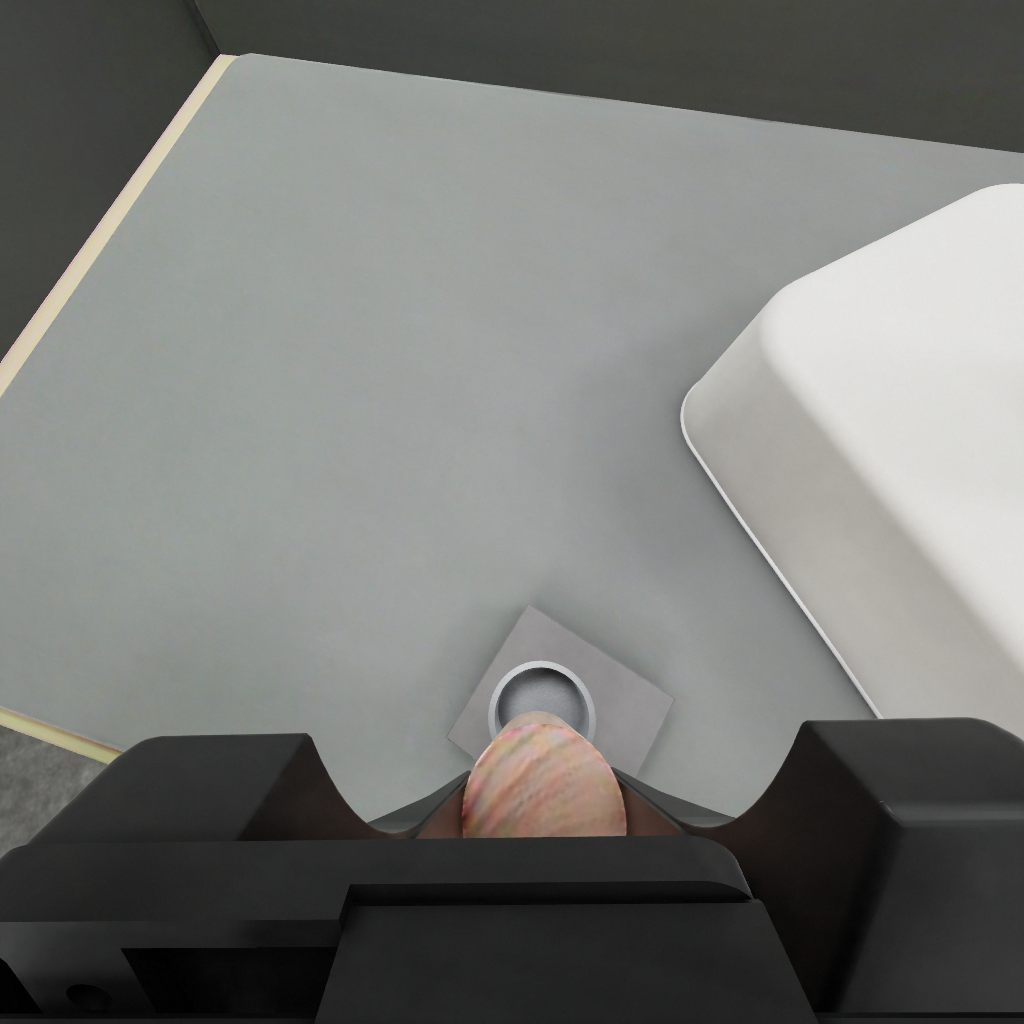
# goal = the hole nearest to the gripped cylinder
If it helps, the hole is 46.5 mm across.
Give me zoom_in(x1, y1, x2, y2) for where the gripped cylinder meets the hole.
zoom_in(350, 560, 730, 940)
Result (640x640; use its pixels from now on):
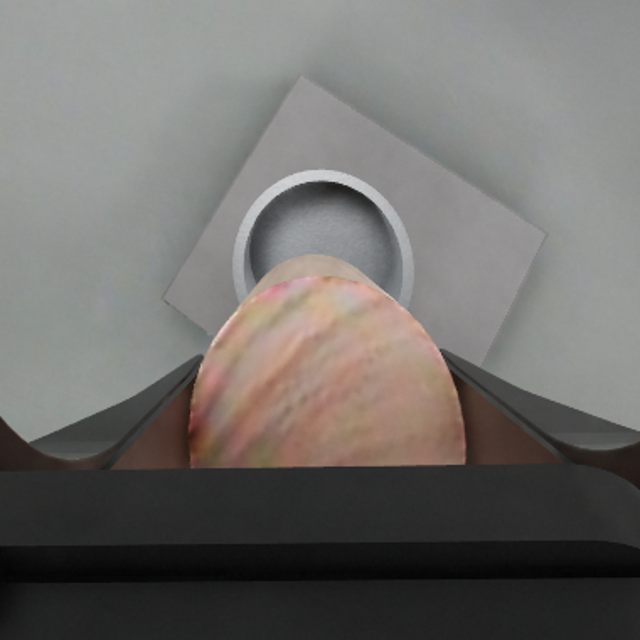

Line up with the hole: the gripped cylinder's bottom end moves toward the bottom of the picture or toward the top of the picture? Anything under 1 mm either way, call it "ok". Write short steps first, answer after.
Leading end at (316, 341), hole at (322, 265)
Gap along the axis ≈ 3.1 mm
Pushed straight in, it lands at (316, 338)
Its miss has a component of 72.5 px toward the bottom of the picture
Scale that way ≈ 3.89 px/mm
Offset = 72.5 / 3.89 = 18.6 mm
So: Up

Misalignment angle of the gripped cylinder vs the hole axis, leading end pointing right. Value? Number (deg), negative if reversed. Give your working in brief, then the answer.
Leading end at (316, 341)
50 mm back along its center line: (320, 376)
If it were straight, that would be at (321, 406)
The difference has a component of 1.0 px left
At about 4.71 px/mm, that's 1.0 / 4.71 = 0.2 mm
Its tail end leans asin(0.2 / 50) = 0° that way
So: 0

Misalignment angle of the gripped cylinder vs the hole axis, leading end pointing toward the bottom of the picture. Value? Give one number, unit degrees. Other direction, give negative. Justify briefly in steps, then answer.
Leading end at (316, 341)
50 mm back along its center line: (320, 376)
If it were straight, that would be at (321, 406)
The difference has a component of 29.4 px toward the top of the picture
At about 5.44 px/mm, that's 29.4 / 5.44 = 5.4 mm
Its tail end leans asin(5.4 / 50) = 6° that way, so its leading end points toward the bottom of the picture
So: 6
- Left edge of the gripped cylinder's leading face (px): (238, 340)
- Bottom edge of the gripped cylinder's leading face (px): (318, 435)
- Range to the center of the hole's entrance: 22.8 cm
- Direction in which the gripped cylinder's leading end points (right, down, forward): [0.04, 0.40, 0.92]
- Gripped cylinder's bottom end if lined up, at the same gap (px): (323, 267)
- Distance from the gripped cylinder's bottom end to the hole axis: 18.8 mm
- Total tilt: 6°
